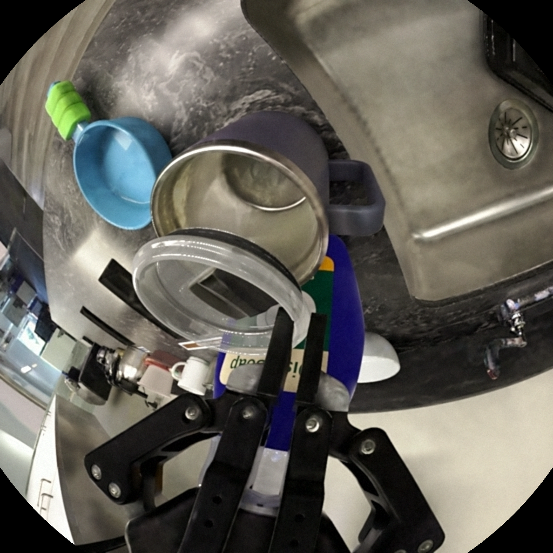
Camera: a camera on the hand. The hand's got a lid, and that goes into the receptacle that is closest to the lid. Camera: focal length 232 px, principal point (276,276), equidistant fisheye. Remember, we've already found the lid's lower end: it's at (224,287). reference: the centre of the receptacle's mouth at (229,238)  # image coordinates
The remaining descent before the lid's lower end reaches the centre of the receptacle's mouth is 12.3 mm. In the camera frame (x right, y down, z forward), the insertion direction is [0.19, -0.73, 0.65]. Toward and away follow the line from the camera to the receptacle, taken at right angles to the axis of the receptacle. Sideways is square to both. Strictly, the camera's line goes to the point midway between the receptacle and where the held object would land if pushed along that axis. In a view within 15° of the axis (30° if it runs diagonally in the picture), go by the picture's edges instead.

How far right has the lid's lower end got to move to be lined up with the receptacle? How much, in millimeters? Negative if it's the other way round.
-7.8
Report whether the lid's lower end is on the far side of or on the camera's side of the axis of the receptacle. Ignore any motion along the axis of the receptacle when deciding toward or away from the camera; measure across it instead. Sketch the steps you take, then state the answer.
Leading end at (224,287), receptacle at (229,238)
Gap along the axis ≈ 12.3 mm
Pushed straight in, it lands at (231,269)
Its miss has a component of 27.1 px away from the camera
Scale that way ≈ 1.33 px/mm
Offset = 27.1 / 1.33 = 20.4 mm
Answer: far side
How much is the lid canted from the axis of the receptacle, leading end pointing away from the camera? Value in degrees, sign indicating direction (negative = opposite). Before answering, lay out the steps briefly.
If it were straight, the lid would be seen about 56° from end-on
It's seen about 57° from end-on
Its back end leans 57 - 56 = 1° away from the camera, so its leading end points towards the camera
Answer: -1
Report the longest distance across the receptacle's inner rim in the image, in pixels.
174 px
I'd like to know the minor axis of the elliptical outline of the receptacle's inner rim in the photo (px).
131 px
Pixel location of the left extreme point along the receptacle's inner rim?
(153,202)
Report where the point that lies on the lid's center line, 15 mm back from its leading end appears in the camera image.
(214,312)
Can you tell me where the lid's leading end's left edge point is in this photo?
(155,255)
